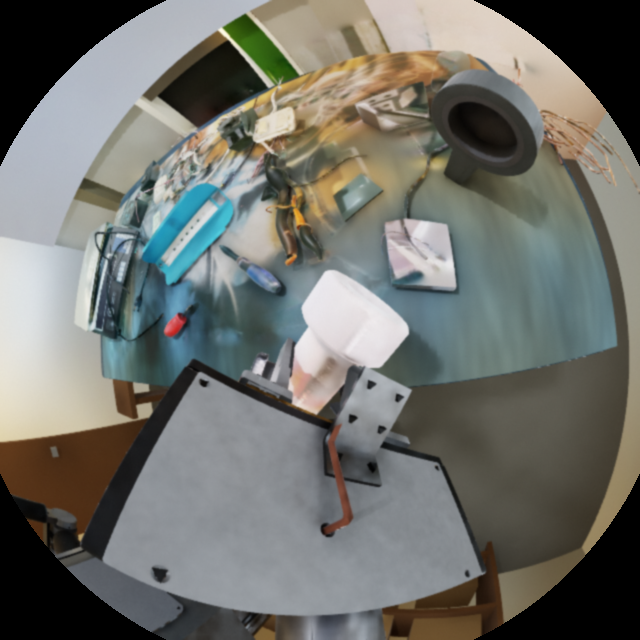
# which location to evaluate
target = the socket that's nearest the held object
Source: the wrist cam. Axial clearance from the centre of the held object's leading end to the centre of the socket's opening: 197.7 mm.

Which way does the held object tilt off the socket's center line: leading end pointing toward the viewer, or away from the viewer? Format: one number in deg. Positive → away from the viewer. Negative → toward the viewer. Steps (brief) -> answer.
If it were straight, the held object would be seen about 90° from end-on
It's seen about 97° from end-on
Its rear end leans 97 - 90 = 7° away from the viewer, so its leading end points toward the viewer
=> -7

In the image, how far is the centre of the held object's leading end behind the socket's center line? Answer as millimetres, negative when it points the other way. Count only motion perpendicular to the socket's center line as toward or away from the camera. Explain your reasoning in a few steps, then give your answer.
Leading end at (370, 297), socket at (481, 133)
Gap along the axis ≈ 197.7 mm
Pushed straight in, it lands at (488, 124)
Its miss has a component of 11.1 px toward the viewer
Scale that way ≈ 0.68 px/mm
Offset = 11.1 / 0.68 = 16.3 mm
=> -16.3

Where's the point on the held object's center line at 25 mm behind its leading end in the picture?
(350, 325)

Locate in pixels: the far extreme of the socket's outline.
(470, 151)

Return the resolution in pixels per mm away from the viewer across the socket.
0.6

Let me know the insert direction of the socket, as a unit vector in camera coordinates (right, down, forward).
[0.57, -0.79, -0.20]

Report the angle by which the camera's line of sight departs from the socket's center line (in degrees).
44

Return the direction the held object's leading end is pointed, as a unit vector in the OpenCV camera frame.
[0.55, -0.78, -0.31]

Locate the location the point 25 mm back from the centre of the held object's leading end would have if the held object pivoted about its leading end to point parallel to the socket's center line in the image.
(349, 325)
